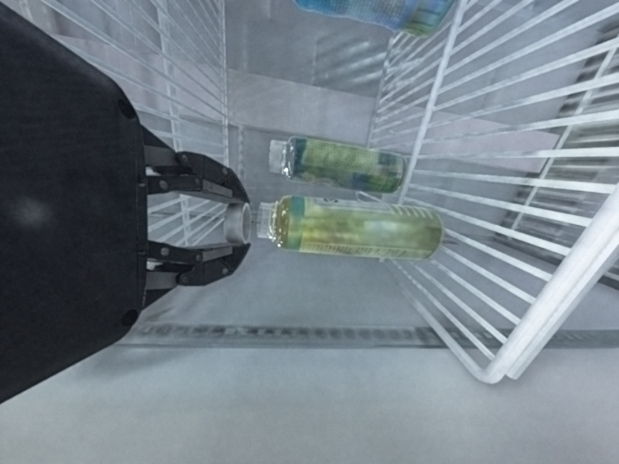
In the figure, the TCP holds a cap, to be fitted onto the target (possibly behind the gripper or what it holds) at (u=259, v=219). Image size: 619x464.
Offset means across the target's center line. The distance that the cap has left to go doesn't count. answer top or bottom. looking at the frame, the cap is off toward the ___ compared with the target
bottom
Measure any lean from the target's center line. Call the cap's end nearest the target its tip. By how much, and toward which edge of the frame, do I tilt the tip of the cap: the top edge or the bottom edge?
3° toward the bottom edge
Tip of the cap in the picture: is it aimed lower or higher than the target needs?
higher
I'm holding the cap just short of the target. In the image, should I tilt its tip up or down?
Down
